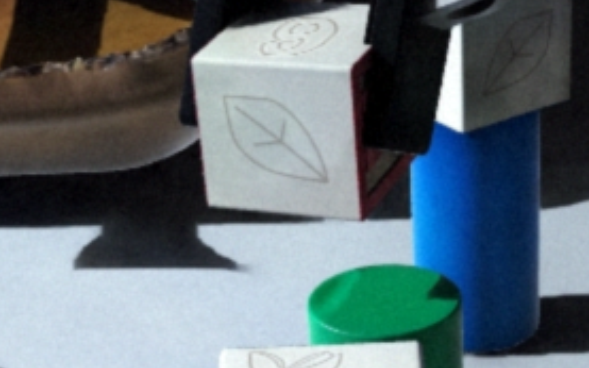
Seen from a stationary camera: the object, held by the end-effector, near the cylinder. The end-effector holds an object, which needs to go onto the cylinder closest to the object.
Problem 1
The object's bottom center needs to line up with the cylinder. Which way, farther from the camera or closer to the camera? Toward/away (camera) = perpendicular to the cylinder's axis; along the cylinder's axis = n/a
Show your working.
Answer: Bottom at (314, 181), cylinder at (384, 298)
Gap along the axis ≈ 22.1 mm
Pushed straight on, it lands at (319, 285)
Its miss has a component of 15.7 px farther from the camera
Scale that way ≈ 2.44 px/mm
Offset = 15.7 / 2.44 = 6.4 mm
=> closer
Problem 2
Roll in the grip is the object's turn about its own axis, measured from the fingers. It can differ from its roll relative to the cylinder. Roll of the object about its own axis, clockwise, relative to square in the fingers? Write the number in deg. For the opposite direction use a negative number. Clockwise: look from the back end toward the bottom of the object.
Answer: -5
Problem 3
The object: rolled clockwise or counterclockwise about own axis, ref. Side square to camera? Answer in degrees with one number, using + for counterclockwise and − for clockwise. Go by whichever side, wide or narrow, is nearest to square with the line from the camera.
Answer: -24
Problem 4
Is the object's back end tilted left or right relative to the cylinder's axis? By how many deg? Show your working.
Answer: Bottom at (314, 181)
30 mm back along its center line: (302, 31)
If it were straight, that would be at (307, 29)
The difference has a component of 4.3 px left
At about 5.65 px/mm, that's 4.3 / 5.65 = 0.8 mm
Its back end leans asin(0.8 / 30) = 2° that way, so its bottom points right
=> 2 degrees left
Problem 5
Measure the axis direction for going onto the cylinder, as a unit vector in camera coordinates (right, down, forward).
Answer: [0.14, 0.86, 0.48]
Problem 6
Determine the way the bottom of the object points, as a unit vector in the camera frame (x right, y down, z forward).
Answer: [0.17, 0.85, 0.49]
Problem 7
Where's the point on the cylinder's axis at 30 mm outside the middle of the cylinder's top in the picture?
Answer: (379, 152)
